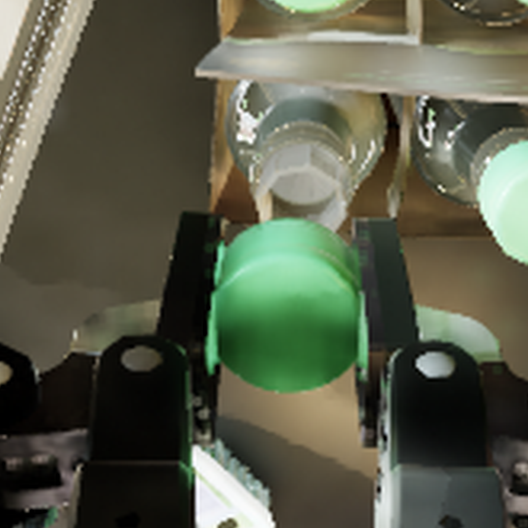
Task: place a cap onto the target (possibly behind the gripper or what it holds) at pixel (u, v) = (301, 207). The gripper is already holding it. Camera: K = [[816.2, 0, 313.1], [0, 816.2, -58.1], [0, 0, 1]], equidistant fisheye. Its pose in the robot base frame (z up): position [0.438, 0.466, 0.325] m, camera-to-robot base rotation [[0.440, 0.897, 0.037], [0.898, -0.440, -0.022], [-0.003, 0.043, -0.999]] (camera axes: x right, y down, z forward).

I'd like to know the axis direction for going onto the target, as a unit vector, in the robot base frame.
[0.00, 0.00, -1.00]
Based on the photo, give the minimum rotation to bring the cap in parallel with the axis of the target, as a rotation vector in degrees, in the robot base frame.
[2, 2, 0]
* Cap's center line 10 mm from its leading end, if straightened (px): (287, 309)
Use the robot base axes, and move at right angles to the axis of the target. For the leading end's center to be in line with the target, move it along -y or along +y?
+y
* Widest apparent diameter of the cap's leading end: 144 px
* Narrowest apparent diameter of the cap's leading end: 127 px
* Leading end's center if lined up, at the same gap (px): (297, 283)
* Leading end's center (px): (288, 283)
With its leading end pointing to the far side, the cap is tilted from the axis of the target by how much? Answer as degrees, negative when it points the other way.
3
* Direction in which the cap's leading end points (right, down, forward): [-0.02, 0.01, 1.00]
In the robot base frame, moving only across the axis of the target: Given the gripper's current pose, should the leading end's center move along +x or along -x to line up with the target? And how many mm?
0.7 mm +x
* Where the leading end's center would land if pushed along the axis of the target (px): (294, 206)
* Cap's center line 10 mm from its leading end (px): (288, 306)
